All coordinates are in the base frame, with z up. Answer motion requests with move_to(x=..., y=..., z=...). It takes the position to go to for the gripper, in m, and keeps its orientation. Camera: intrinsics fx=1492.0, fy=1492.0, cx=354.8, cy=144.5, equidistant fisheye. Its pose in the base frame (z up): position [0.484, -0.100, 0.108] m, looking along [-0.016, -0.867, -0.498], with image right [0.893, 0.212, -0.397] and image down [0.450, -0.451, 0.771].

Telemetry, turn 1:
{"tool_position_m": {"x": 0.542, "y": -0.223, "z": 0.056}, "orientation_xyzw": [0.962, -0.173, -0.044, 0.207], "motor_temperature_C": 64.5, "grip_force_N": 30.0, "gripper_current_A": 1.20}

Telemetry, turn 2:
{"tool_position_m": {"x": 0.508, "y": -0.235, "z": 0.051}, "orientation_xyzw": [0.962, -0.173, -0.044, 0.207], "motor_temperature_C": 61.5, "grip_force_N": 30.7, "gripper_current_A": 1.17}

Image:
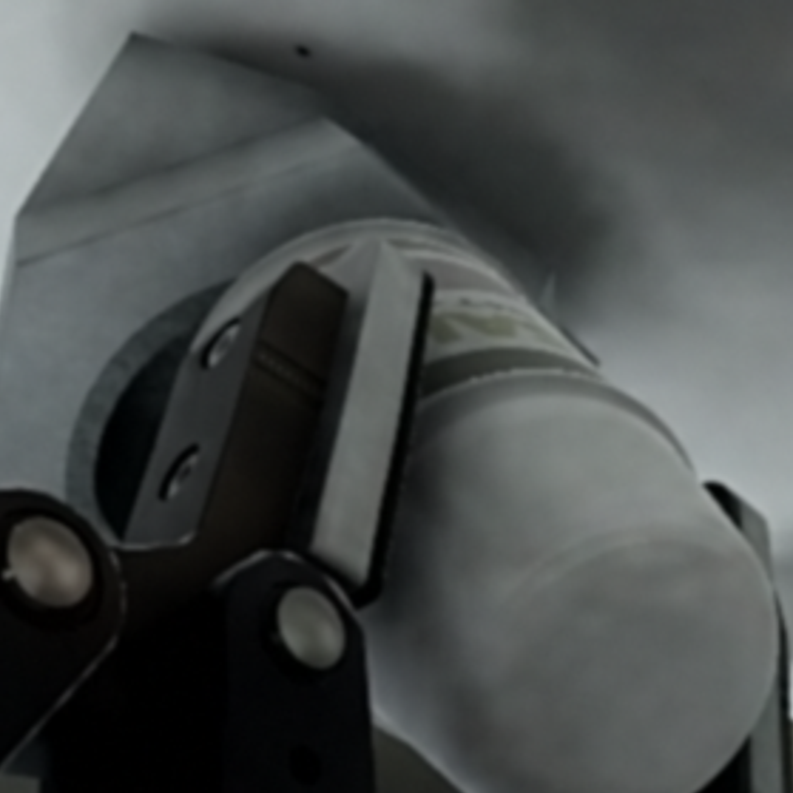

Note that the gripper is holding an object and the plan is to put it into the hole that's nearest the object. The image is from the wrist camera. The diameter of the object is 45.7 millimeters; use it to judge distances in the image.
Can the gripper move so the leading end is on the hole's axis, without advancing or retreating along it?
move_to(x=0.505, y=-0.242, z=0.063)

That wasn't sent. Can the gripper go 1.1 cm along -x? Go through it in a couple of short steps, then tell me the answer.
Now at {"x": 0.508, "y": -0.235, "z": 0.051}
Move by {"x": -0.011, "y": 0.000, "z": 0.000}
x: 0.508 - 0.011 = 0.497
y: -0.235 + 0.000 = -0.235
z: 0.051 + 0.000 = 0.051
So: move_to(x=0.497, y=-0.235, z=0.051)
